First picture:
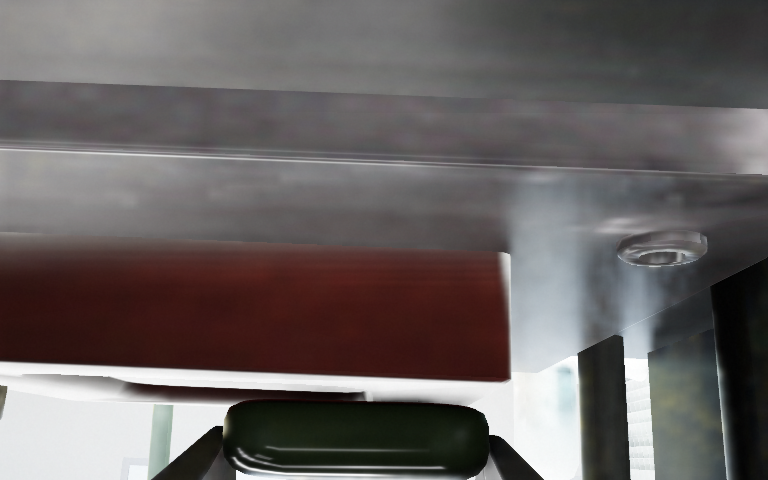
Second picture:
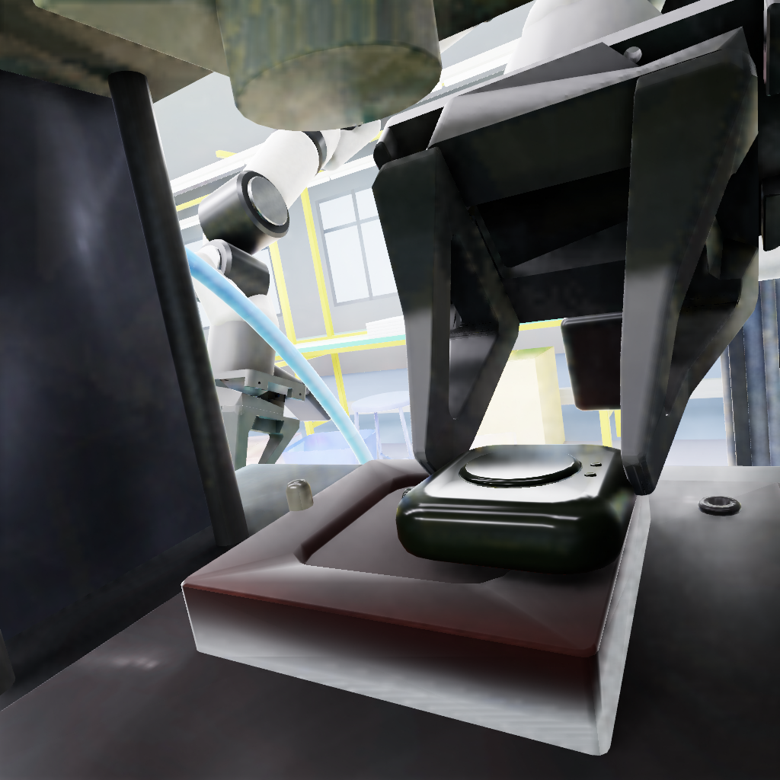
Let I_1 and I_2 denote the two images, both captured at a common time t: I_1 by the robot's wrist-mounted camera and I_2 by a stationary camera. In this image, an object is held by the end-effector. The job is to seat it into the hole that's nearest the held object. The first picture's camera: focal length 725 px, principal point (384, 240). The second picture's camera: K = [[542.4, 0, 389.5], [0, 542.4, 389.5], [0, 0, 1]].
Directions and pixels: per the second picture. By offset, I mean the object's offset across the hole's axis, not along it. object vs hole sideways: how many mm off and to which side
18.2 mm, right

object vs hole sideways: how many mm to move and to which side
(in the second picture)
18.2 mm, left

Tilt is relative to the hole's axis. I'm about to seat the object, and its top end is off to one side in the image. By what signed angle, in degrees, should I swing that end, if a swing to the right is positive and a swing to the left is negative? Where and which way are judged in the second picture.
-2°

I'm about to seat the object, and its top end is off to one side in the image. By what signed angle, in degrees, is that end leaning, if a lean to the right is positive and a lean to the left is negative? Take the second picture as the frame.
2°

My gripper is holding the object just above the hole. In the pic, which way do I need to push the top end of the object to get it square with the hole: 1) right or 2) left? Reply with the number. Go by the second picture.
2

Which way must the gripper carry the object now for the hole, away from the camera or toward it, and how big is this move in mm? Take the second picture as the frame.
Away from the camera, 12.7 mm.

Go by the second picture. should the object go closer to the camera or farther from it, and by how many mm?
farther from the camera, 12.7 mm

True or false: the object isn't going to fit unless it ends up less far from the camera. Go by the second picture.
False

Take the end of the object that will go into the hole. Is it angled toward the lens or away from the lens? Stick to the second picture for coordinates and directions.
Toward the lens
